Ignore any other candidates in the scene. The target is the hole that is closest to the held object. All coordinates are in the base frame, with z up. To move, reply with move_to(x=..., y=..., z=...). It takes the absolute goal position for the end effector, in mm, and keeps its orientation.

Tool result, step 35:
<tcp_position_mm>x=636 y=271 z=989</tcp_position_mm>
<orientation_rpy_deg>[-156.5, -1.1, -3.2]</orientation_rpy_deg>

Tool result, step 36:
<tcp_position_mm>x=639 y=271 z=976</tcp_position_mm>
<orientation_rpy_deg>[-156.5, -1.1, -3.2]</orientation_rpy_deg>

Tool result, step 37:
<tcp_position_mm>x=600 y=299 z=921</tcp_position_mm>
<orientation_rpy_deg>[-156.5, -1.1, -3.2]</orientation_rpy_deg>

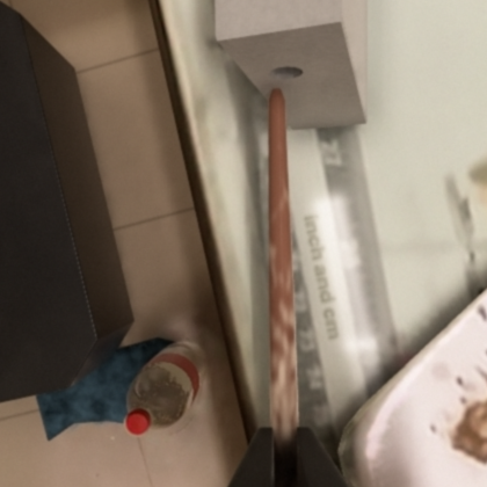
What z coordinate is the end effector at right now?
921
